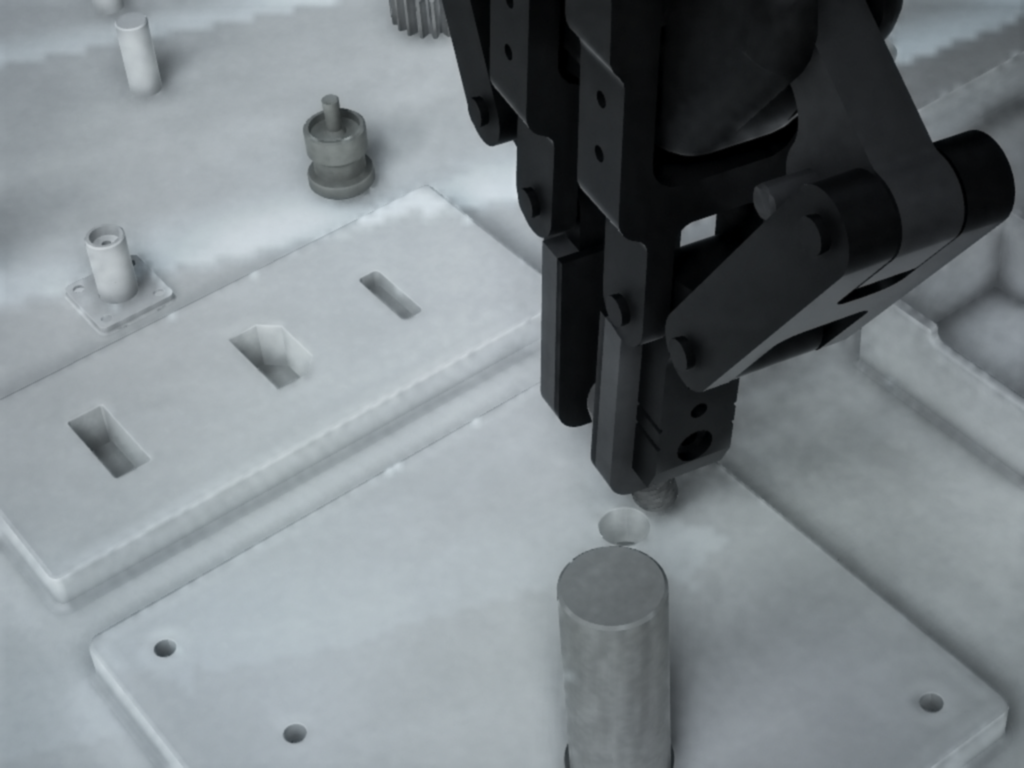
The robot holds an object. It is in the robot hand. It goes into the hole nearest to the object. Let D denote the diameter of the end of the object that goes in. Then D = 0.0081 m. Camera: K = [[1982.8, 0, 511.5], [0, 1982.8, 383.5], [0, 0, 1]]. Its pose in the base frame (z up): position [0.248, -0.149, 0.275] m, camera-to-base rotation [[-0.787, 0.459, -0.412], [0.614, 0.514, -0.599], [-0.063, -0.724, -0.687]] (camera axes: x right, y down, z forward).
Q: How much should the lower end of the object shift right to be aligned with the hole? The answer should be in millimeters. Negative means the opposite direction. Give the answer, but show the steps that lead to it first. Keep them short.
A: Leading end at (655, 493), hole at (624, 526)
Gap along the axis ≈ 2.2 mm
Pushed straight in, it lands at (655, 502)
Its miss has a component of 32.2 px right
Scale that way ≈ 5.63 px/mm
Offset = 32.2 / 5.63 = 5.7 mm
Answer: -5.7

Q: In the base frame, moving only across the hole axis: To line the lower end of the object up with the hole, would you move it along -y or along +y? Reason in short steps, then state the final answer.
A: Move right ≈ -5.7 mm, along [-0.77, 0.64, 0.00]
Move farther from the camera ≈ -5.6 mm, along [-0.64, -0.77, 0.00]
y: -5.7 × 0.64 + -5.6 × -0.77 = 0.7 mm
Answer: +y

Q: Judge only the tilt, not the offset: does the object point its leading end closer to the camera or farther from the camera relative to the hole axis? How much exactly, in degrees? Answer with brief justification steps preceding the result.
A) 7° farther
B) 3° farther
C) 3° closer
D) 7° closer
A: Leading end at (655, 493)
10 mm back along its center line: (644, 460)
If it were straight, that would be at (654, 454)
The difference has a component of 4.9 px closer to the camera
At about 4.11 px/mm, that's 4.9 / 4.11 = 1.2 mm
Its rear end leans asin(1.2 / 10) = 7° that way, so its leading end points farther from the camera
Answer: A

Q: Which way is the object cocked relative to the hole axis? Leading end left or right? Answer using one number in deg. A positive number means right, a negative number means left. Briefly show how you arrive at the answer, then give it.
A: Leading end at (655, 493)
10 mm back along its center line: (644, 460)
If it were straight, that would be at (654, 454)
The difference has a component of 10.3 px left
At about 5.75 px/mm, that's 10.3 / 5.75 = 1.8 mm
Its rear end leans asin(1.8 / 10) = 10° that way, so its leading end points right
Answer: 10

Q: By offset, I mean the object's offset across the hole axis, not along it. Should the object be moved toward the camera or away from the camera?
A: toward the camera

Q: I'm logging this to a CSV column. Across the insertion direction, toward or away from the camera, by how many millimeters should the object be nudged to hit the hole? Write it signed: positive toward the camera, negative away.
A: 5.6

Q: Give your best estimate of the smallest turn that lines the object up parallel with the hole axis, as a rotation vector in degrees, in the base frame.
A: [-1, -12, 0]

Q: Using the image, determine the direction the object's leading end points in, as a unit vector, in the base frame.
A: [-0.21, 0.02, -0.98]

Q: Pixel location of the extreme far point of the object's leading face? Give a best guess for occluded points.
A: (654, 475)

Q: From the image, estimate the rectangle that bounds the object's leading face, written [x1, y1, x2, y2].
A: [632, 474, 678, 512]

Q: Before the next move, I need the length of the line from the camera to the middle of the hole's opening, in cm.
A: 35.2 cm

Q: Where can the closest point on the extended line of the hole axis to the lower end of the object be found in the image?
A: (624, 517)
